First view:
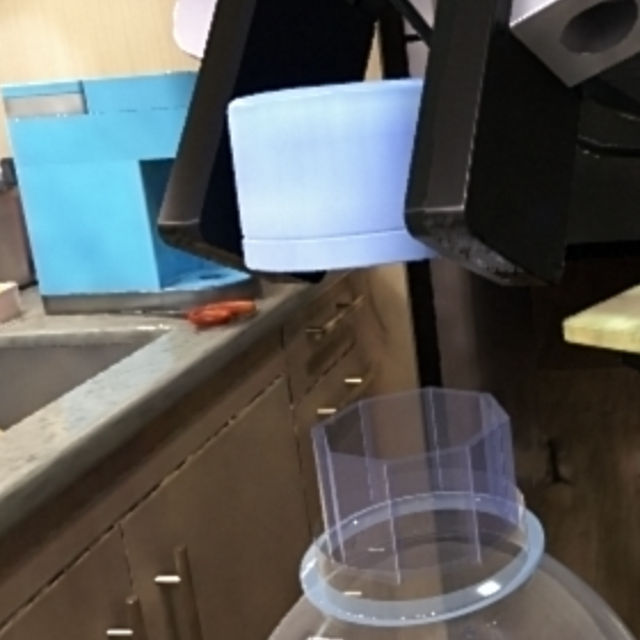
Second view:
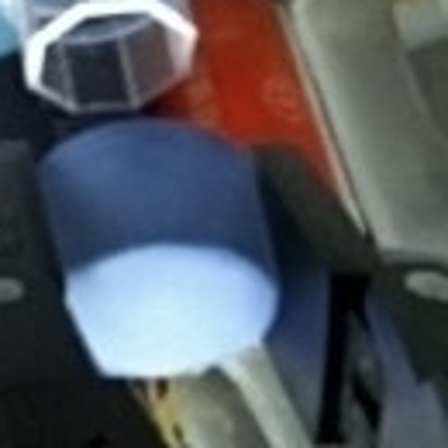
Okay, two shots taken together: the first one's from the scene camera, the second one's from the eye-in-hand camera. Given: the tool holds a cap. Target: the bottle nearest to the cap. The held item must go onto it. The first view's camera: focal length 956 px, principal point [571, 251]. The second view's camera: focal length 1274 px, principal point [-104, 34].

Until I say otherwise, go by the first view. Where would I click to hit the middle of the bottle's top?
[409, 422]
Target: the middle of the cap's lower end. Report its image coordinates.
[380, 249]
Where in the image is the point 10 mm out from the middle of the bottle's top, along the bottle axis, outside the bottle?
[400, 345]
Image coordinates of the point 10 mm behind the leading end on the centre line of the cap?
[370, 164]
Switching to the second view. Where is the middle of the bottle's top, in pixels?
[110, 59]
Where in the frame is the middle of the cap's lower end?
[137, 195]
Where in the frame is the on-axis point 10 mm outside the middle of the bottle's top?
[122, 114]
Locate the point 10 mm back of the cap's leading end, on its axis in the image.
[148, 257]
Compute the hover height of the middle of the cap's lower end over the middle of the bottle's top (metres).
0.0223
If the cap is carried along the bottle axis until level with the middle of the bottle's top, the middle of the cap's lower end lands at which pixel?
[109, 66]
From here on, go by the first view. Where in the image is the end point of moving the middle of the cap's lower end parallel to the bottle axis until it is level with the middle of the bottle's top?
[401, 427]
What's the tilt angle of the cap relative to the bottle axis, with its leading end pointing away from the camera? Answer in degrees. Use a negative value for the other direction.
-5
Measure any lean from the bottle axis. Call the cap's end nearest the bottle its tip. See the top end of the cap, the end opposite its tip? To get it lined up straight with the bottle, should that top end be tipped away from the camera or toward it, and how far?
Toward the camera, 5 degrees.
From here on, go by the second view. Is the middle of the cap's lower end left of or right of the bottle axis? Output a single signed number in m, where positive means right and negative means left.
-0.0004
